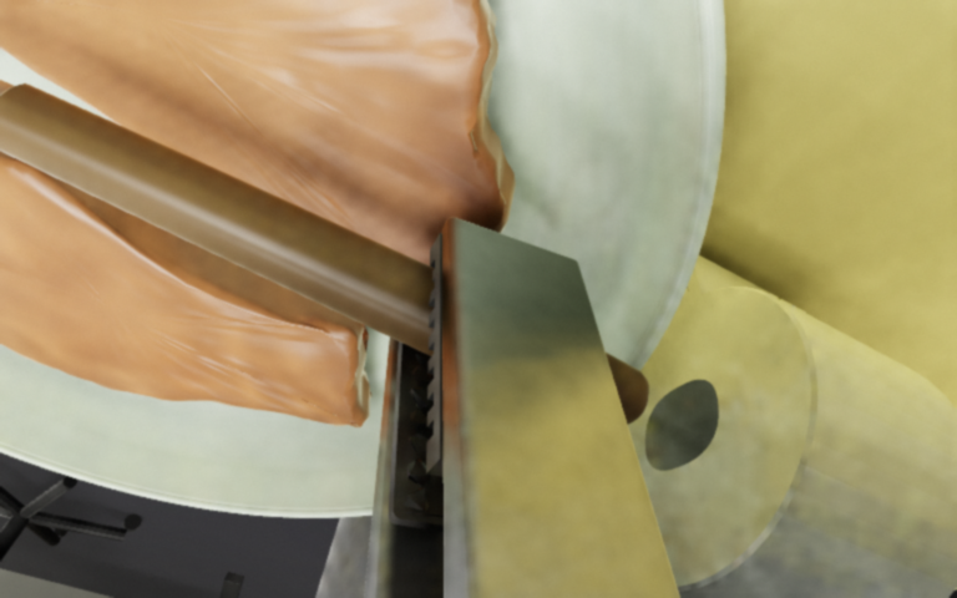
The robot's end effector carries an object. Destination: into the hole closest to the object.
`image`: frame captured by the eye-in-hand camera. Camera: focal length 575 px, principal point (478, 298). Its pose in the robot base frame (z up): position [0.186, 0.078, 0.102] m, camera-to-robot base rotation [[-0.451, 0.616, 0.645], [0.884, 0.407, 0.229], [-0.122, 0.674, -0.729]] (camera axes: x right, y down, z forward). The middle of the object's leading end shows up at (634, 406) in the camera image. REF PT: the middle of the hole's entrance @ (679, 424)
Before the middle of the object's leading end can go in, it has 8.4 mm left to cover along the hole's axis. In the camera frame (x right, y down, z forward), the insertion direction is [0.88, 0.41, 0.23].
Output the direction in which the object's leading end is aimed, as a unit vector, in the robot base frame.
[0.00, 1.00, 0.01]

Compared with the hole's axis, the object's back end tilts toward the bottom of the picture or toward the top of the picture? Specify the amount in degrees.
0°

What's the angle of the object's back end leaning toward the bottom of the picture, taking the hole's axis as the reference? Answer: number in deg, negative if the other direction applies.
0

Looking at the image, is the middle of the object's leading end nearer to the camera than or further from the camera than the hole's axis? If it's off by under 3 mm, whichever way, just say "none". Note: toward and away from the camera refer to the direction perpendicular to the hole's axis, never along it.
none

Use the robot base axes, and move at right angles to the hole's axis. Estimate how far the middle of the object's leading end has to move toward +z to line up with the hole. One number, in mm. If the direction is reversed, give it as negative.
1.1

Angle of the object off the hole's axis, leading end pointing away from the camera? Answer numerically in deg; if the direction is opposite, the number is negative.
0

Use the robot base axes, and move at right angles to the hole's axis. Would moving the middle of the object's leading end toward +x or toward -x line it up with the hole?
-x

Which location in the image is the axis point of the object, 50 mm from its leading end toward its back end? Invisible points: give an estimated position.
(366, 284)

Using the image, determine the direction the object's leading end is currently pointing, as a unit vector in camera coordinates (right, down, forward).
[0.88, 0.41, 0.22]

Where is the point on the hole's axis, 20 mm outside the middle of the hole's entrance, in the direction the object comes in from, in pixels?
(582, 381)

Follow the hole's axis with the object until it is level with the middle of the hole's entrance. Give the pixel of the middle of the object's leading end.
(672, 423)

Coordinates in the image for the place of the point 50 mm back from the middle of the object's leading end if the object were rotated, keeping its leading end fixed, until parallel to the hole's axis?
(365, 286)
